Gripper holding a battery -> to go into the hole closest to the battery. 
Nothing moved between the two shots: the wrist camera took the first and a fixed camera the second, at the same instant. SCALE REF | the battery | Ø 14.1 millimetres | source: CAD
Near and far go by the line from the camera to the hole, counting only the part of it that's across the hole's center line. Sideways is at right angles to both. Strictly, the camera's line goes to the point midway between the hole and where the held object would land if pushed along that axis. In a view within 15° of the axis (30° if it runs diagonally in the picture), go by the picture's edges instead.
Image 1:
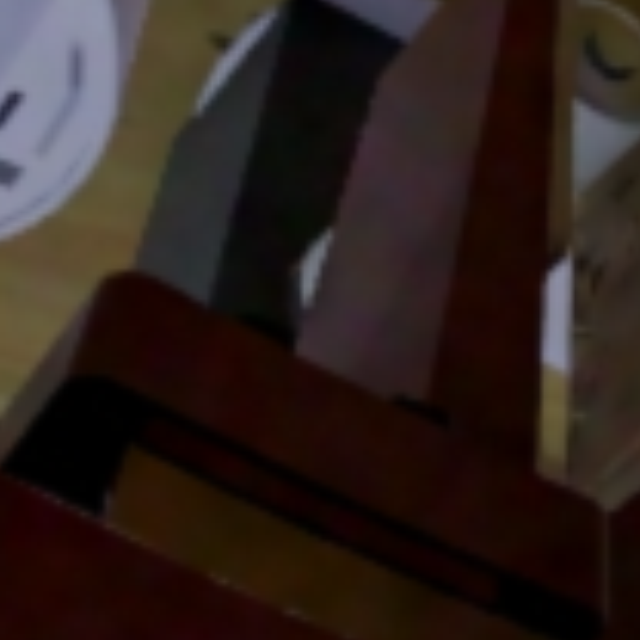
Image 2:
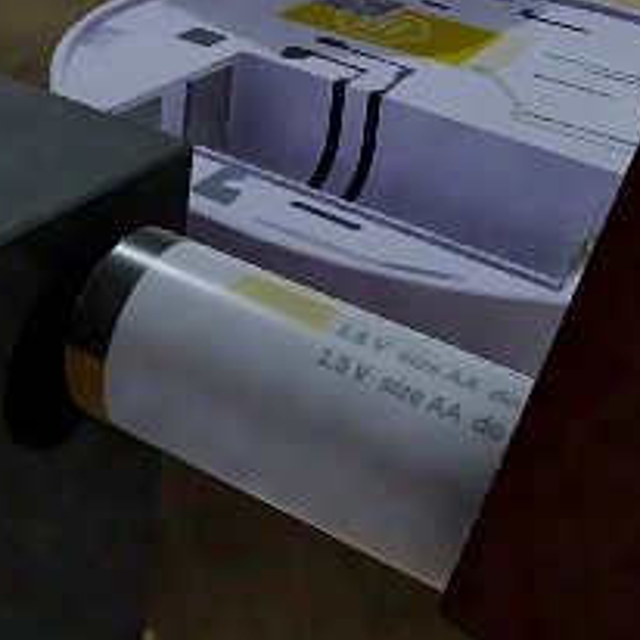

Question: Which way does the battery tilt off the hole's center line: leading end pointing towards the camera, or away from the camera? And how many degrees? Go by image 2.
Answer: 1° towards
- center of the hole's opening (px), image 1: (349, 300)
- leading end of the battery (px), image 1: (344, 311)
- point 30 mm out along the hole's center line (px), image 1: (497, 166)
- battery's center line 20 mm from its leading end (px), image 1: (439, 220)
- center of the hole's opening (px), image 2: (69, 353)
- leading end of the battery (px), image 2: (118, 315)
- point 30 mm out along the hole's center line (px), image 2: (445, 528)
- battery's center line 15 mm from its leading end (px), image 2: (297, 397)
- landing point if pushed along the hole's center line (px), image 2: (85, 301)
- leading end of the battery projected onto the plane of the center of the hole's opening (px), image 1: (331, 322)
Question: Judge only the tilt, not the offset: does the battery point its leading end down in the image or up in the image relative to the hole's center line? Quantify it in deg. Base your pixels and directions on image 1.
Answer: 1° down
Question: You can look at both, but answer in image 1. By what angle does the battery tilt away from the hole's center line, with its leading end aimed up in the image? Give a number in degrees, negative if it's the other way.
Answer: -1
